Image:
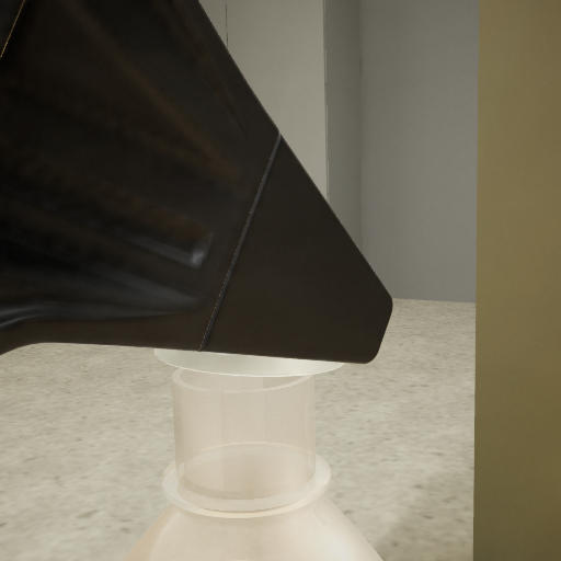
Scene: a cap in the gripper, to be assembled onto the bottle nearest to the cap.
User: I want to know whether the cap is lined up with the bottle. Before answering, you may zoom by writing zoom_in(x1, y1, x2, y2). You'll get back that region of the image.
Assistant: zoom_in(110, 200, 440, 530)
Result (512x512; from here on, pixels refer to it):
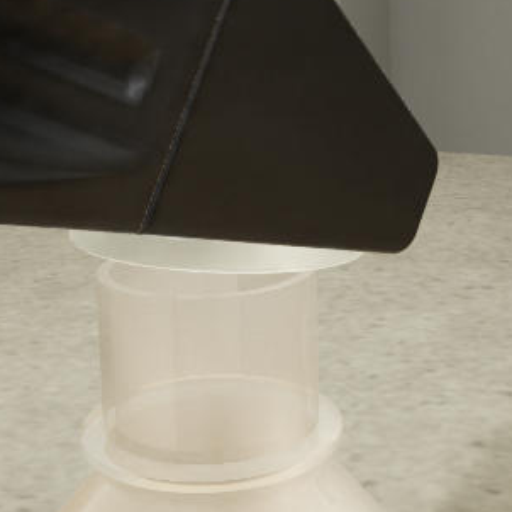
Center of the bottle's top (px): [206, 266]
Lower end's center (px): [218, 242]
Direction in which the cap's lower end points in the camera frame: [-0.05, 1.00, 0.07]
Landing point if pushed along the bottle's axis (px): [219, 273]
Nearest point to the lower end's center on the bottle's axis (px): [205, 235]
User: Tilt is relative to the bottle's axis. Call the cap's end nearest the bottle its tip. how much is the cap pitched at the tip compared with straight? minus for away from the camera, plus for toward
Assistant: +3°
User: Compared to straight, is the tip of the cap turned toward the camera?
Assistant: Yes
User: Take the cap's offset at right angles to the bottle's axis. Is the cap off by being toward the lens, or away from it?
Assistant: Toward the lens, 3.4 mm.
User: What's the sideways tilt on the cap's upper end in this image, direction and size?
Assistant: Right, 5°
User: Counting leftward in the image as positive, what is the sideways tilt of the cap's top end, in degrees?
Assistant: -5°
